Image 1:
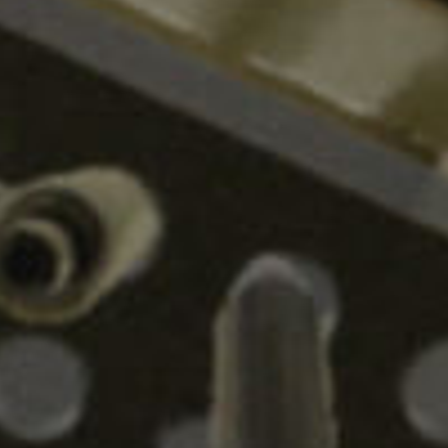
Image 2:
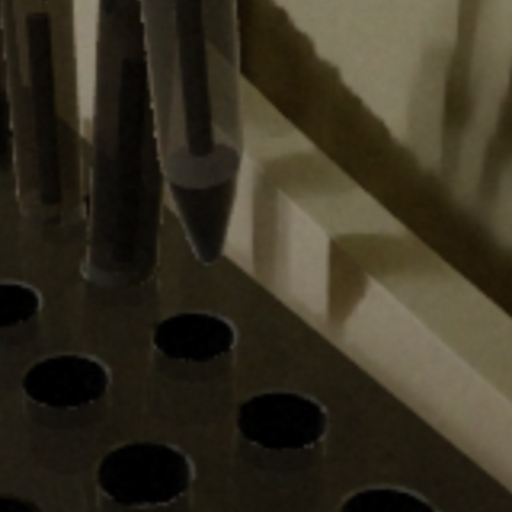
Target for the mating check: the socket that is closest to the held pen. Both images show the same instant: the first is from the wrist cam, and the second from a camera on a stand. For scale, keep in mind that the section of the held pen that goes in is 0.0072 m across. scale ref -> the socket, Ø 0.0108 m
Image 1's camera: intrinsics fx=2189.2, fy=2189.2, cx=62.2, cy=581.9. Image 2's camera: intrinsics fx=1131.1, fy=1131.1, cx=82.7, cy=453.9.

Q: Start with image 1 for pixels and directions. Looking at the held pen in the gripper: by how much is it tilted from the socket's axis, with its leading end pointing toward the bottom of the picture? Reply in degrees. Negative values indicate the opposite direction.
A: -11
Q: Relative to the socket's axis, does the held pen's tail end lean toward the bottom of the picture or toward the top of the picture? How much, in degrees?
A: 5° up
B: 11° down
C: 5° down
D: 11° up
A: B
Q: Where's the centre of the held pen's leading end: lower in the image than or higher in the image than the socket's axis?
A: Higher
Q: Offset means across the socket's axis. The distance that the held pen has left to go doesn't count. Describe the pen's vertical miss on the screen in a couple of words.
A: Too far up
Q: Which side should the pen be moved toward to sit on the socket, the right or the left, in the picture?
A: right
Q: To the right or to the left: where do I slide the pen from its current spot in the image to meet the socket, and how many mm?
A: To the right, 1.8 mm
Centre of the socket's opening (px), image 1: [282, 312]
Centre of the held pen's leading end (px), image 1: [268, 269]
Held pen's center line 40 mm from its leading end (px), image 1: [273, 439]
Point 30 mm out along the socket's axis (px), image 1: [291, 375]
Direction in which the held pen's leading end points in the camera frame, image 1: [0.07, -0.49, 0.87]
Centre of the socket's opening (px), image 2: [193, 335]
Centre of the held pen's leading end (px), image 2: [209, 258]
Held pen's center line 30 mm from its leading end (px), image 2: [192, 53]
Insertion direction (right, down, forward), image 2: [0.03, 0.75, 0.66]
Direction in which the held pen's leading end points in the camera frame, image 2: [0.15, 0.64, 0.75]
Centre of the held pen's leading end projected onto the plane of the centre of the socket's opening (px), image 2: [206, 310]
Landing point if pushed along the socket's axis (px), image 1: [267, 255]
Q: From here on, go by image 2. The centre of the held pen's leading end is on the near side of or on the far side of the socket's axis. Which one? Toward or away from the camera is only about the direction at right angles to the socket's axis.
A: Far side
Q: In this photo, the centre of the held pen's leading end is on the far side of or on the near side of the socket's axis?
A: Far side
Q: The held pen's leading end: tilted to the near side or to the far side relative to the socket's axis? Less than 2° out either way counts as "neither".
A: Far side
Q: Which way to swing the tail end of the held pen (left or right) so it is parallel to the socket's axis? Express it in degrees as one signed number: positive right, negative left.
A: 6
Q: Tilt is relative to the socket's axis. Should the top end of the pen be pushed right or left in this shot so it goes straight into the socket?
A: Right.
